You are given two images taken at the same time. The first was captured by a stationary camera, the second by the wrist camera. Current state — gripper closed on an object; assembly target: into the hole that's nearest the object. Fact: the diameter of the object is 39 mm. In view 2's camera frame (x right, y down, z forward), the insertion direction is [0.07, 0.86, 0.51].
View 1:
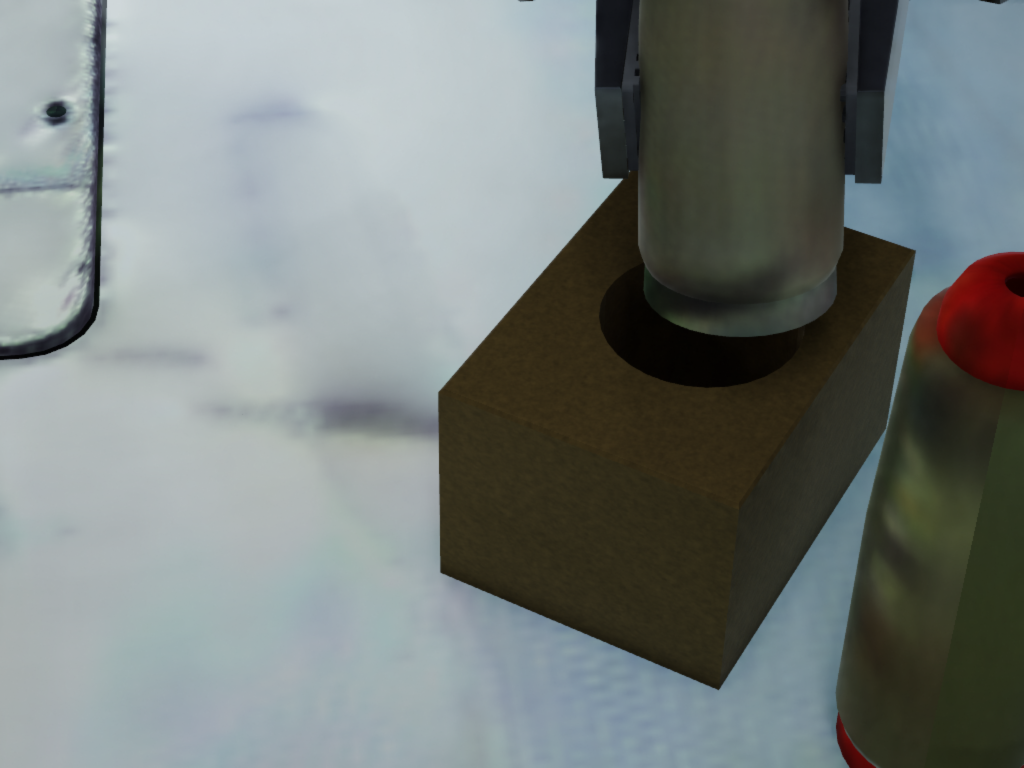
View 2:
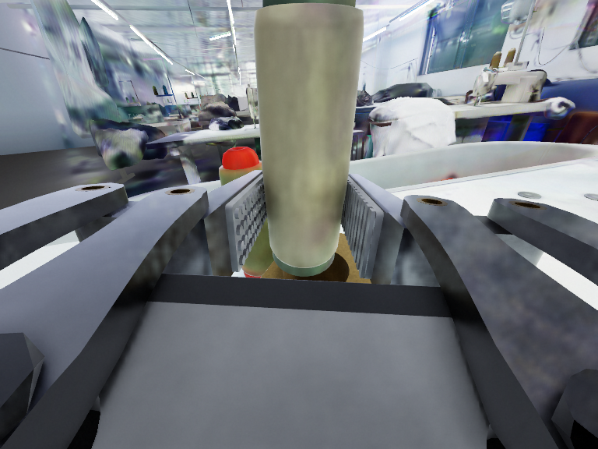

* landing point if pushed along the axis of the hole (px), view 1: (735, 331)
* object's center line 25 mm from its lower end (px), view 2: (304, 218)
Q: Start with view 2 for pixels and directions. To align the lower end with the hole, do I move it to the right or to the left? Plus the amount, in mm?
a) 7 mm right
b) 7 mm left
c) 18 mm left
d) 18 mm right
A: a
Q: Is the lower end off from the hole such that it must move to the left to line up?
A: no
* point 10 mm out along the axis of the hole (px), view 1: (705, 279)
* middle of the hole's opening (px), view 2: (315, 268)
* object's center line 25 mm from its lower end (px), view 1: (741, 171)
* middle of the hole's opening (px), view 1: (701, 318)
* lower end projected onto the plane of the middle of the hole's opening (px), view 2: (304, 265)
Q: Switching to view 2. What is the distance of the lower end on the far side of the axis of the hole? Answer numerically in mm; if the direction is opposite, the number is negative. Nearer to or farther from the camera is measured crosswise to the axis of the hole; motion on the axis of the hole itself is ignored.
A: 3
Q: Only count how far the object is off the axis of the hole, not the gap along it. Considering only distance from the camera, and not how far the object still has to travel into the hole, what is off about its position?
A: It is too far from the camera
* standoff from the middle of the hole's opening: 11 mm
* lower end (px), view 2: (303, 250)
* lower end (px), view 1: (740, 287)
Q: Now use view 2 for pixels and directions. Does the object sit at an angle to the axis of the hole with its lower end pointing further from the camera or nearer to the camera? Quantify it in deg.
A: 10° further
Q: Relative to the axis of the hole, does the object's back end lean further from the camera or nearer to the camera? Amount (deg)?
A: 10° nearer
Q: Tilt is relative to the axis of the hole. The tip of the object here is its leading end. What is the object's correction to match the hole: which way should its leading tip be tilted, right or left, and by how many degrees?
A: Right, 4 degrees
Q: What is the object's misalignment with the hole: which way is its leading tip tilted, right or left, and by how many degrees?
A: Left, 4 degrees
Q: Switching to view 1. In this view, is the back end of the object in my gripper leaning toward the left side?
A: Yes
